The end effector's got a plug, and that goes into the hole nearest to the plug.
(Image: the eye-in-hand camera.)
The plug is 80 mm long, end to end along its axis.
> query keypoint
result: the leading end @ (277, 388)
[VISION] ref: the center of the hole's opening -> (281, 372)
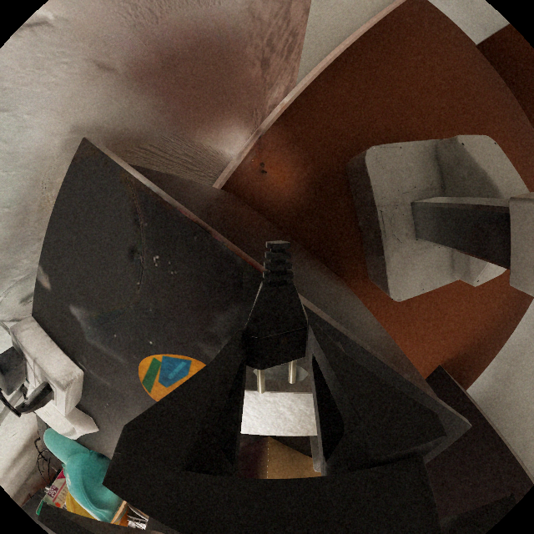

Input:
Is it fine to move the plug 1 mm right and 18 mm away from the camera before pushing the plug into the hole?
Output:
Not yet. Swing the plug's back end 4° right, pivoting on its leading end. Then make that move, and guide it straight in.
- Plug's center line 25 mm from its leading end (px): (277, 351)
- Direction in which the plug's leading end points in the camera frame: [0.01, 0.97, 0.22]
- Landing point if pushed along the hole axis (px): (276, 392)
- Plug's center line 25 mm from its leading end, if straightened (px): (280, 352)
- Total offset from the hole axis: 18 mm
